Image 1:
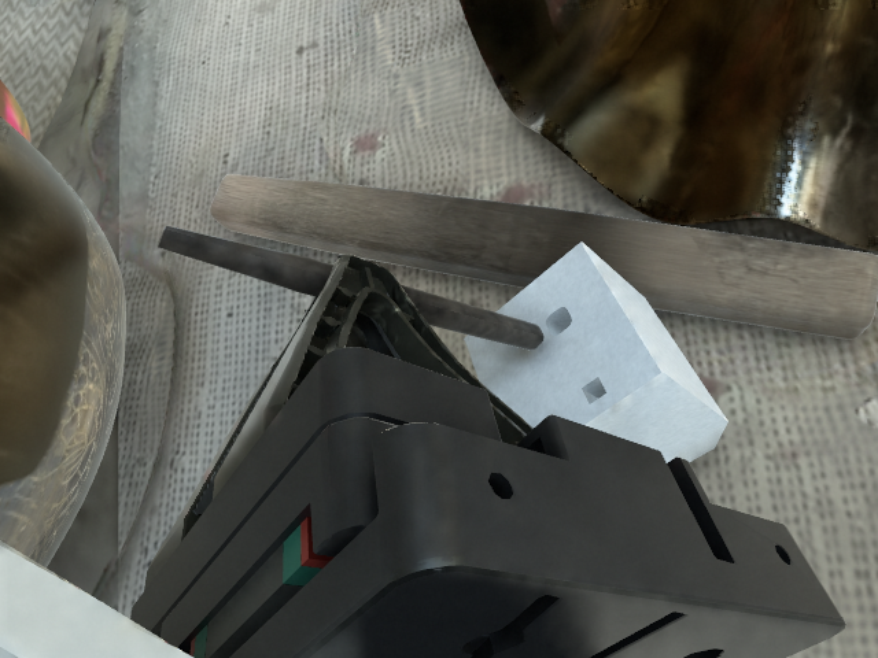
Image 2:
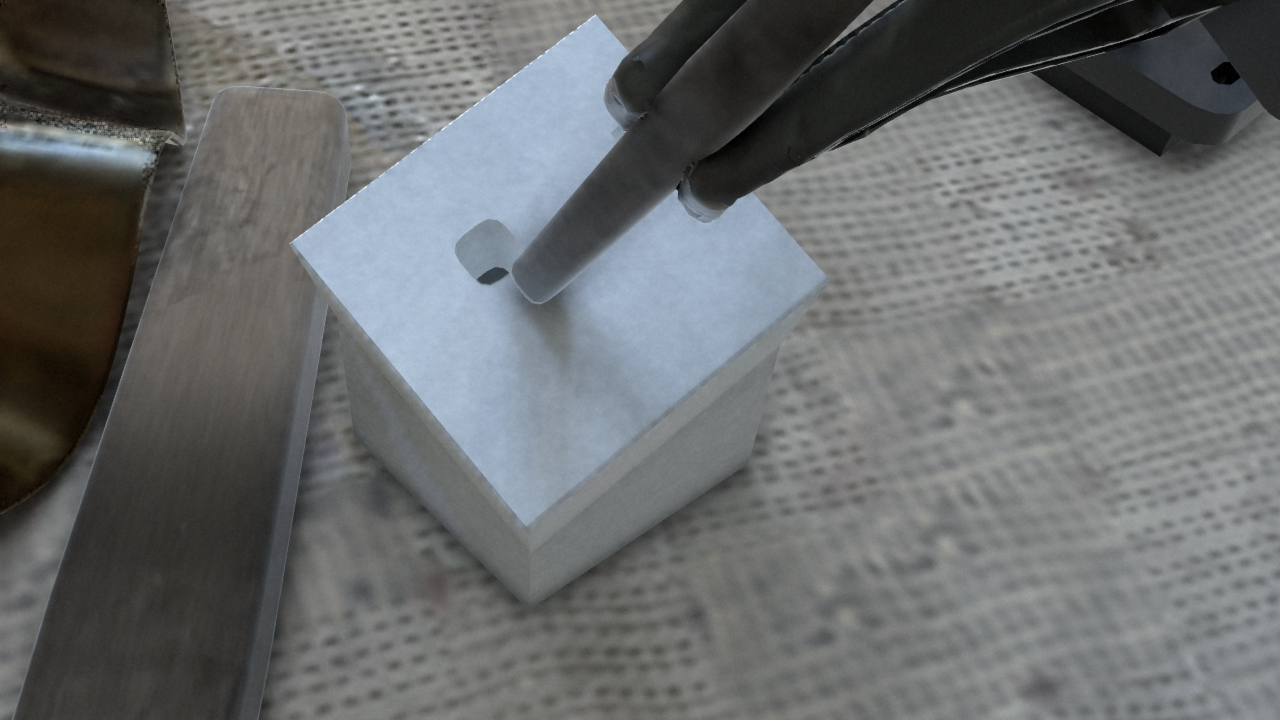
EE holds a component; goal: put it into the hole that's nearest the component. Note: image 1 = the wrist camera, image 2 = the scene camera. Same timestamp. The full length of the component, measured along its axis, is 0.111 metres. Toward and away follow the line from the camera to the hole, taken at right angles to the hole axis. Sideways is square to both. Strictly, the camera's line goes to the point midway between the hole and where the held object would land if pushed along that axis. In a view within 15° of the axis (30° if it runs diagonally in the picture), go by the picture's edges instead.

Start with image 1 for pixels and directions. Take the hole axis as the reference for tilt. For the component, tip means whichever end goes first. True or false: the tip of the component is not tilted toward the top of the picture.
False

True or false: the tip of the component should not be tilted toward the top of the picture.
True

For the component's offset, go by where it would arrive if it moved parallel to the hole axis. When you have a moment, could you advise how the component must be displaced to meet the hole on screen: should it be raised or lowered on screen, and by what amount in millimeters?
Raised, 8.3 mm

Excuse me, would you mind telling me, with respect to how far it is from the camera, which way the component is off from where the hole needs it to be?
Too far from the camera

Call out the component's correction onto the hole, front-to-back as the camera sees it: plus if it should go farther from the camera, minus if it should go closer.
-0.7 mm

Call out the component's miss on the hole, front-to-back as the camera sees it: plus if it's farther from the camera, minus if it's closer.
+0.7 mm
